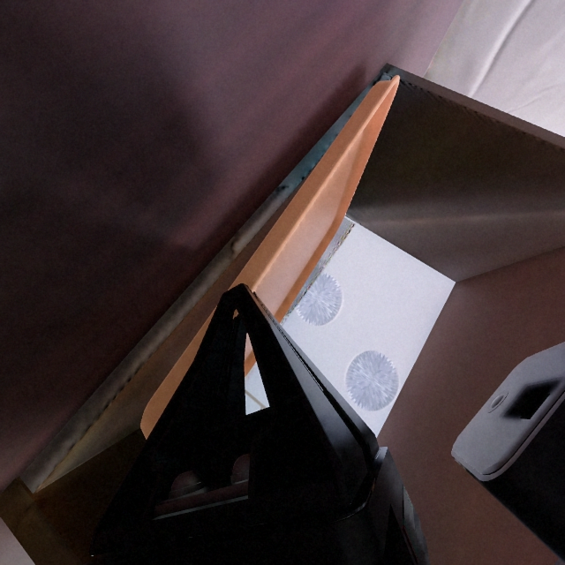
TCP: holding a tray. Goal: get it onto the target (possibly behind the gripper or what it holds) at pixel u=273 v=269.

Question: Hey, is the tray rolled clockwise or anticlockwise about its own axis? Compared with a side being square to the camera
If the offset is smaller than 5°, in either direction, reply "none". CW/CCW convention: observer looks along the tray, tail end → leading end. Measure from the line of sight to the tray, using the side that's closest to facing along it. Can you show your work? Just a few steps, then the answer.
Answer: Across its leading end, its midline runs from (210, 384) to (347, 176)
Square to the camera, that would run from (227, 372) to (354, 151)
So it's rolled about 16° clockwise
So: Clockwise

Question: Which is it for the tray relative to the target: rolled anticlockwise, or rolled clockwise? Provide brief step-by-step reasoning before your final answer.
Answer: Across its leading end, its midline runs from (210, 384) to (347, 176)
Matched to the target, that would run from (208, 385) to (346, 179)
So it's rolled about 2° anticlockwise
So: Anticlockwise

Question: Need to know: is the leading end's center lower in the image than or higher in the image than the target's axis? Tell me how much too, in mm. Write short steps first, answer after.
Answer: Leading end at (287, 267), target at (273, 269)
Gap along the axis ≈ 14.8 mm
Pushed straight on, it lands at (276, 260)
Its miss has a component of 9.4 px toward the top of the picture
Scale that way ≈ 0.87 px/mm
Offset = 9.4 / 0.87 = 10.8 mm
So: Higher, 10.8 mm

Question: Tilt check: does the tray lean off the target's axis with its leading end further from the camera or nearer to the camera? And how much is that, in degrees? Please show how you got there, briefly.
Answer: If it were straight, the tray would be seen about 79° from end-on
It's seen about 78° from end-on
Its tail end leans 79 - 78 = 1° nearer to the camera, so its leading end points further from the camera
So: Further, 1°

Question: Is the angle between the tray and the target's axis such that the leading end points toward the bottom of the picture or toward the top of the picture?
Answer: Down

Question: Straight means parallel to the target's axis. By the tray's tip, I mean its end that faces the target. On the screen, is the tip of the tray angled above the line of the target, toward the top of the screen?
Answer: No

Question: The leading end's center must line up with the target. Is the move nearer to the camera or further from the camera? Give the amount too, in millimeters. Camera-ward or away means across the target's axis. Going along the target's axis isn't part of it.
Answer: Hard to tell from this view: somewhere between 2.0 mm nearer and 19.0 mm further. A closer look or another angle would help.

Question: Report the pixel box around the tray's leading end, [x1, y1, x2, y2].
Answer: [120, 70, 382, 436]

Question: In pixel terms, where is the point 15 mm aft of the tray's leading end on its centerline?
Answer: (299, 274)

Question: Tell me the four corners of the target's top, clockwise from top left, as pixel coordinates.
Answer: (393, 74), (336, 210), (200, 390), (32, 495)

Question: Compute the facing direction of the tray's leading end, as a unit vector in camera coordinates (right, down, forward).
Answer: [-0.84, -0.50, 0.19]
